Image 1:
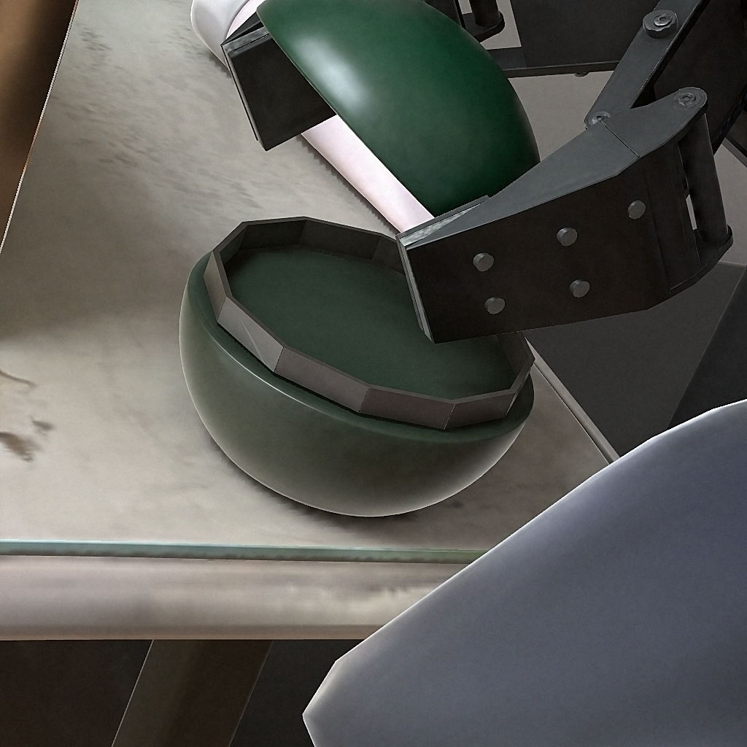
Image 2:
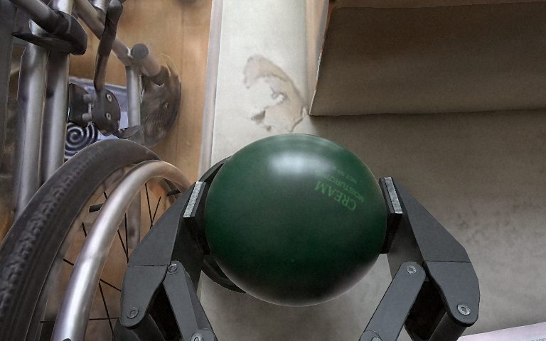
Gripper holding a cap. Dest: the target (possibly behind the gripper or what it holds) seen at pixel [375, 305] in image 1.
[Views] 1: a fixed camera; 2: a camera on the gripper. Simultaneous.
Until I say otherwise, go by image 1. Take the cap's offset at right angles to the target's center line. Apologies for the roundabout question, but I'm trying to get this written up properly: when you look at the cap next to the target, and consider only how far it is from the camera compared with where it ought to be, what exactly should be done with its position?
Move it closer to the camera

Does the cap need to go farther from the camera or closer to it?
Closer to the camera, by 17.8 mm.

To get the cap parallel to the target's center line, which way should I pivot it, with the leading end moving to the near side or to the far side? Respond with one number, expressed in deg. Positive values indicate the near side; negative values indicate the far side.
-18

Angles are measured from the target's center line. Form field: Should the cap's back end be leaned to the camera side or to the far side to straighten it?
The back end should be leaned 18° to the camera side.

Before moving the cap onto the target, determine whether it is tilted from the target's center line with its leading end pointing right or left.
Left

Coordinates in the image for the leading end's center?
(380, 146)

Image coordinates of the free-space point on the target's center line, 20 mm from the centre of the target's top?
(409, 221)

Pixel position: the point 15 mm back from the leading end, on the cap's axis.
(433, 96)

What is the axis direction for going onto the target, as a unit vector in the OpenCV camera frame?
[-0.34, 0.82, 0.46]

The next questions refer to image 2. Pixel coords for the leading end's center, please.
(293, 219)

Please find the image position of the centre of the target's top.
(252, 218)

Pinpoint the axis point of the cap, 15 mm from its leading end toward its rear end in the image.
(292, 238)

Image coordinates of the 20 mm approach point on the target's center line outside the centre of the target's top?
(246, 216)

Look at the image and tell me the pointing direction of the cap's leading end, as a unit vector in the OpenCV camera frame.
[0.08, -0.33, 0.94]

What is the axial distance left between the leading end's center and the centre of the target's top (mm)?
25.8

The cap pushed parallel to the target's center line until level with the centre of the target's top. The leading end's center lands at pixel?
(293, 221)

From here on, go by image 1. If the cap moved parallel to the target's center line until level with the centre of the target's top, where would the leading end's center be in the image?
(339, 251)
